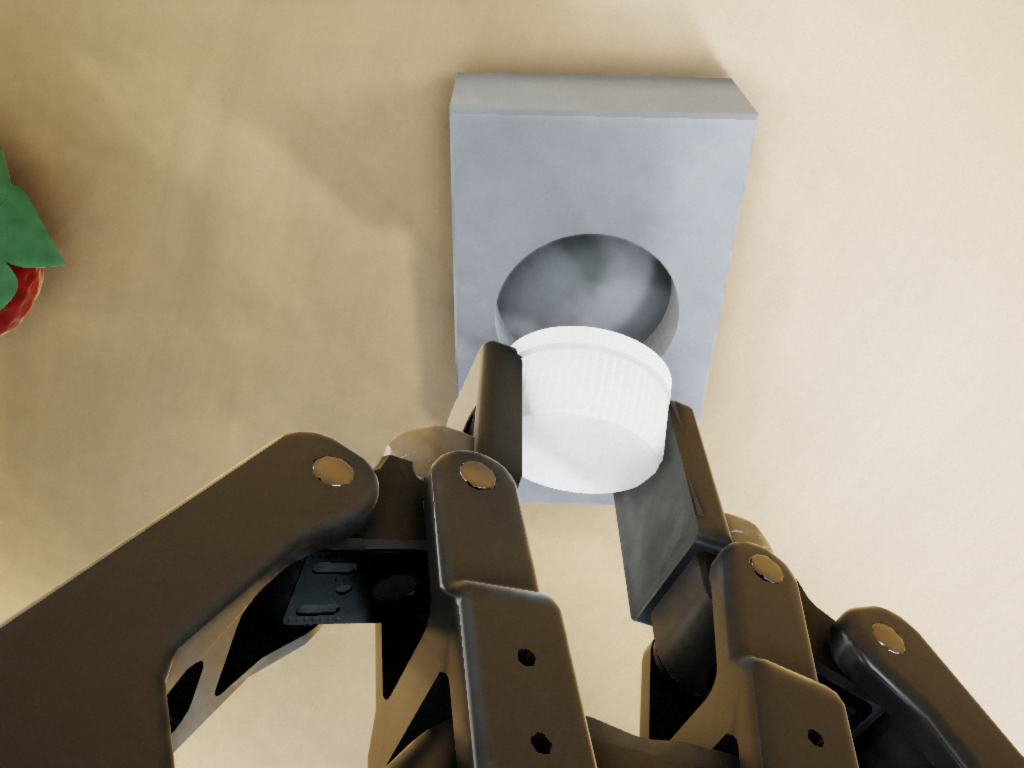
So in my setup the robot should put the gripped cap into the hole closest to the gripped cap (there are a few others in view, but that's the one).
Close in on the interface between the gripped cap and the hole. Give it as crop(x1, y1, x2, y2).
crop(330, 120, 740, 530)
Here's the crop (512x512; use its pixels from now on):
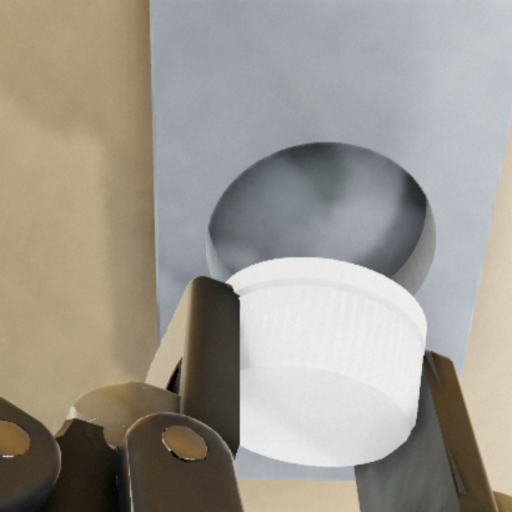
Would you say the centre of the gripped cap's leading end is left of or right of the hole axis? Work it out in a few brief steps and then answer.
Leading end at x=319, y=320, hole at x=320, y=247
Gap along the axis ≈ 15.8 mm
Pushed straight in, it lands at x=312, y=263
Its miss has a component of 9.8 px left
Scale that way ≈ 6.29 px/mm
Offset = 9.8 / 6.29 = 1.6 mm
Answer: left
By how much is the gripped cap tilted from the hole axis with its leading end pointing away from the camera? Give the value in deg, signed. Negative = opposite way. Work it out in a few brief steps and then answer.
Leading end at x=319, y=320
10 mm back along its center line: x=311, y=378
If it were straight, that would be at x=324, y=361
The difference has a component of 19.1 px farther from the camera
At about 5.58 px/mm, that's 19.1 / 5.58 = 3.4 mm
Its back end leans asin(3.4 / 10) = 20° that way, so its leading end points closer to the camera
Answer: -20
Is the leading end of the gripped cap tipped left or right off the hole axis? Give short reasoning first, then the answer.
Leading end at x=319, y=320
10 mm back along its center line: x=311, y=378
If it were straight, that would be at x=324, y=361
The difference has a component of 15.6 px left
At about 7.09 px/mm, that's 15.6 / 7.09 = 2.2 mm
Its back end leans asin(2.2 / 10) = 13° that way, so its leading end points right
Answer: right
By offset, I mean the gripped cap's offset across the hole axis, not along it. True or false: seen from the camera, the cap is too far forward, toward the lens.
False
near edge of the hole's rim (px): x=307, y=143
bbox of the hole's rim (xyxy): [205, 142, 435, 340]
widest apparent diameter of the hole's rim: 231 px
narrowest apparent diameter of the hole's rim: 196 px
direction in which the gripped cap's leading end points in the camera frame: [0.17, -0.83, 0.53]
